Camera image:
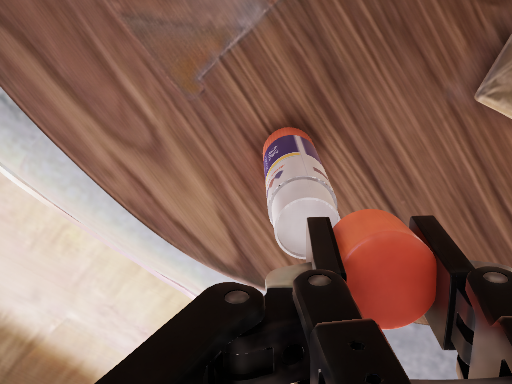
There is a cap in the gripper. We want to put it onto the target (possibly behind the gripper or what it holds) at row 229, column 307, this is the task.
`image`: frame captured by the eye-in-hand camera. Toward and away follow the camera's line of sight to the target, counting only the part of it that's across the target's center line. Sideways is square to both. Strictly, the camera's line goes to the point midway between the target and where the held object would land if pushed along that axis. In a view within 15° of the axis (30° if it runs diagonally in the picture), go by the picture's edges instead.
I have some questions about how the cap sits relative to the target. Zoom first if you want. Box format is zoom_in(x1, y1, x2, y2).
zoom_in(240, 110, 490, 360)
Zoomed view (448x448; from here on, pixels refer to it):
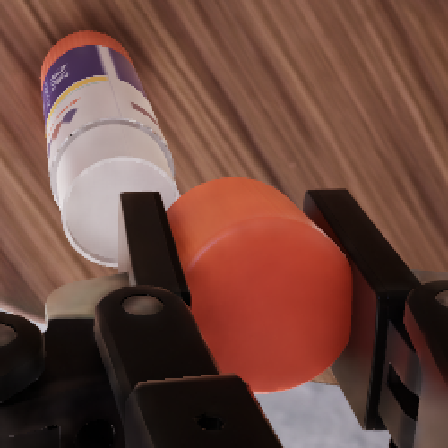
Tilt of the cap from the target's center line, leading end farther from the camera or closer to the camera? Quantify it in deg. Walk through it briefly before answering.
If it were straight, the cap would be seen about 29° from end-on
It's seen about 21° from end-on
Its rear end leans 29 - 21 = 8° closer to the camera, so its leading end points farther from the camera
Final answer: Farther, 8 deg
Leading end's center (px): (230, 255)
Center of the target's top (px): (121, 213)
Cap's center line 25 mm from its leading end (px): (266, 308)
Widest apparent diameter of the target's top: 121 px
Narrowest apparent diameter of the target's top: 110 px
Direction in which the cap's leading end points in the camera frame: [-0.01, -0.19, 0.98]
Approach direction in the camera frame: [-0.02, -0.34, 0.94]
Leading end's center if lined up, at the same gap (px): (139, 285)
